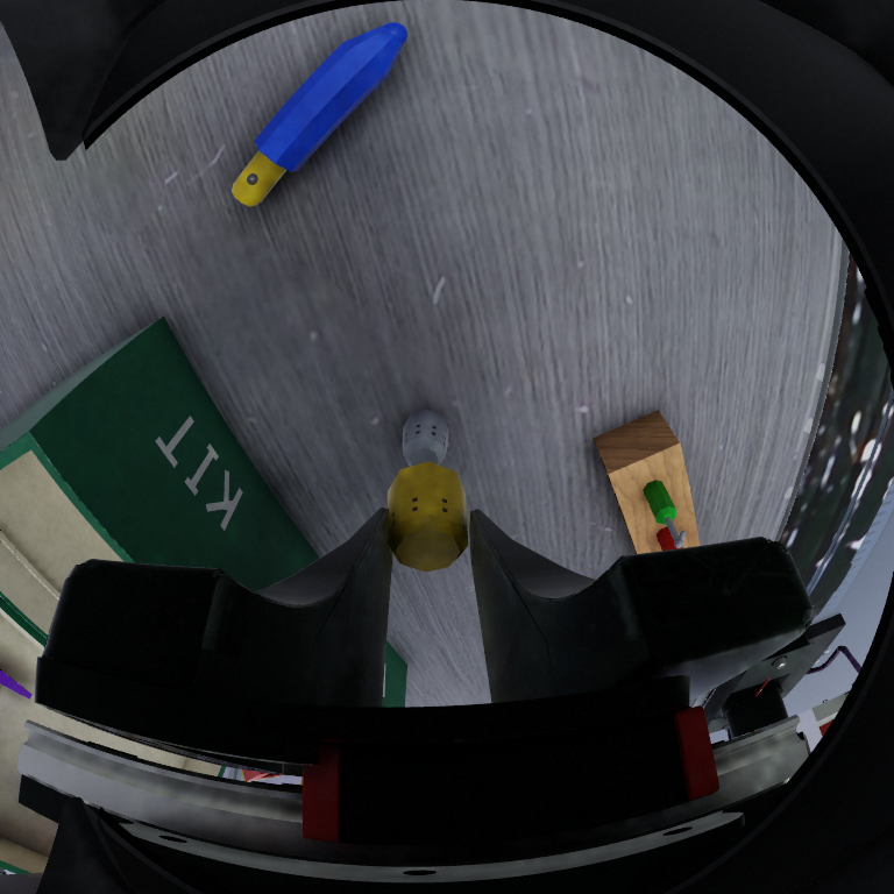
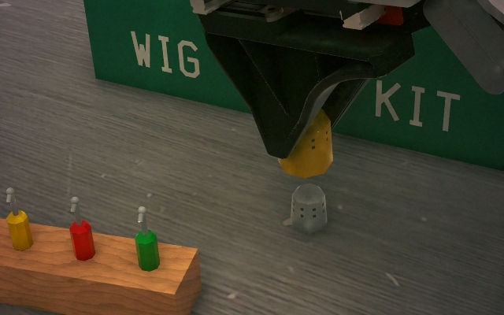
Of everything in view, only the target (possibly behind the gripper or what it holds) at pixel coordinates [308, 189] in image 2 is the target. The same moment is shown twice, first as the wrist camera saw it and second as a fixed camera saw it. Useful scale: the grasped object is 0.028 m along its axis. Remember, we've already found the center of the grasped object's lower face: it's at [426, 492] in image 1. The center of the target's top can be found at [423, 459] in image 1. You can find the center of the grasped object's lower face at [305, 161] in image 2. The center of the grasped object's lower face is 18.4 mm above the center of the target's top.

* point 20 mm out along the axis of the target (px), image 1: [421, 494]
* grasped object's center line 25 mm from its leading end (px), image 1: [427, 544]
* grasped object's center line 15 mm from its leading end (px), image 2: [304, 137]
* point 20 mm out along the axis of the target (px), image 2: [308, 157]
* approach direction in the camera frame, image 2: [0.04, 0.83, 0.56]
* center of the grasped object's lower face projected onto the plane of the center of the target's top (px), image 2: [305, 191]
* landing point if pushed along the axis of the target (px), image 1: [428, 459]
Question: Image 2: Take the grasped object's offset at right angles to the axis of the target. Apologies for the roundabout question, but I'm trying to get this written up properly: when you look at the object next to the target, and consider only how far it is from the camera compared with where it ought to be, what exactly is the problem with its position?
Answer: It's too close to the camera
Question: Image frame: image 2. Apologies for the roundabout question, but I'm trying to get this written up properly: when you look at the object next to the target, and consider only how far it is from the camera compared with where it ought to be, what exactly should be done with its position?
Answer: Move it farther from the camera
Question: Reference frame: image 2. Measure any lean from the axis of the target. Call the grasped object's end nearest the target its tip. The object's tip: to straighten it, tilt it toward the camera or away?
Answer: Toward, by 4°.
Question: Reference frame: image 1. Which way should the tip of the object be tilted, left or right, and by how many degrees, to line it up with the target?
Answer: Right, 3 degrees
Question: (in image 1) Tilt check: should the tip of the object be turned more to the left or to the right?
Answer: right
